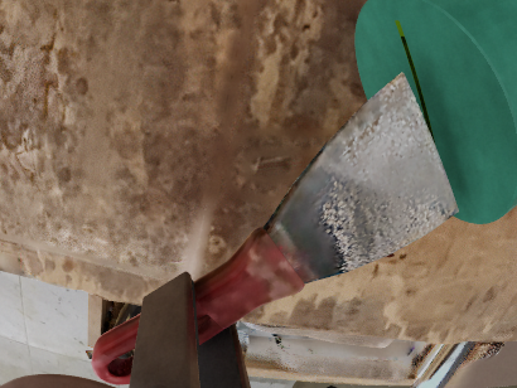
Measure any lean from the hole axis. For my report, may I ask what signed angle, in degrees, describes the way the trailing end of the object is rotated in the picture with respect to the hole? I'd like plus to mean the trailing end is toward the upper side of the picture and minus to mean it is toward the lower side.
-6.5°

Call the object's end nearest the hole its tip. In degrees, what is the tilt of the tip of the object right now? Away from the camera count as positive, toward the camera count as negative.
-6.4°

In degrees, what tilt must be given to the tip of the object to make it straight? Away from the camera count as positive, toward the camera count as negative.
+6.4°

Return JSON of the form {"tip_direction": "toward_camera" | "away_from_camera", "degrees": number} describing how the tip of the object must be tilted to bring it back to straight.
{"tip_direction": "away_from_camera", "degrees": 6.4}

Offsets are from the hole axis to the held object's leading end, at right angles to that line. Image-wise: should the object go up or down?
Up

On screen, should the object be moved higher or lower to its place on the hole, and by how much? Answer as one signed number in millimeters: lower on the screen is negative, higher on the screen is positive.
+17.2 mm

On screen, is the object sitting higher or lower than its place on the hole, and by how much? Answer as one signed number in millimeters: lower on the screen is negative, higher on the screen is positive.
-17.2 mm

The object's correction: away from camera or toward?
Away from the camera.

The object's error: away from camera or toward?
Toward the camera.
